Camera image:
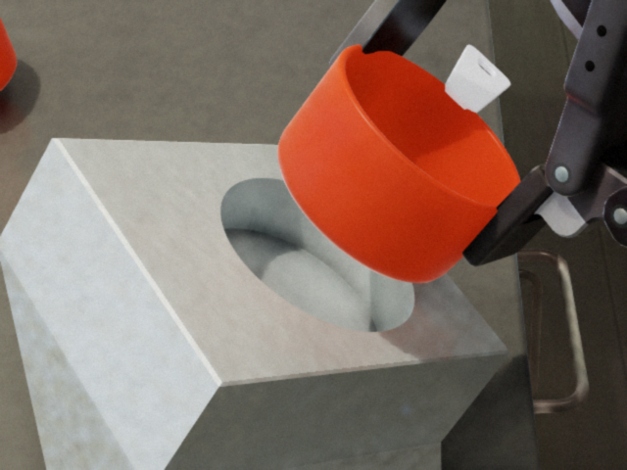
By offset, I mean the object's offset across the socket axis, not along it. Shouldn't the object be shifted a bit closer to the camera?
No

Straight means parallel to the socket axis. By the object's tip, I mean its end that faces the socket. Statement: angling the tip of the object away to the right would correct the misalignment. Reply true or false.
true

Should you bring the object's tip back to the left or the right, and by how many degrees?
The right, 7.0°

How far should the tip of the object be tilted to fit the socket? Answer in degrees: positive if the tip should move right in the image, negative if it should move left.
+7.0°

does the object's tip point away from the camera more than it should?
no

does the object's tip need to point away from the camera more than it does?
yes

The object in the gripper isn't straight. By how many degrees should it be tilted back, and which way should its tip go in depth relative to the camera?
2.9°, tip away from the camera

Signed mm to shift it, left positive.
2.3 mm

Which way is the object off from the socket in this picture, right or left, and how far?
Right, 2.3 mm
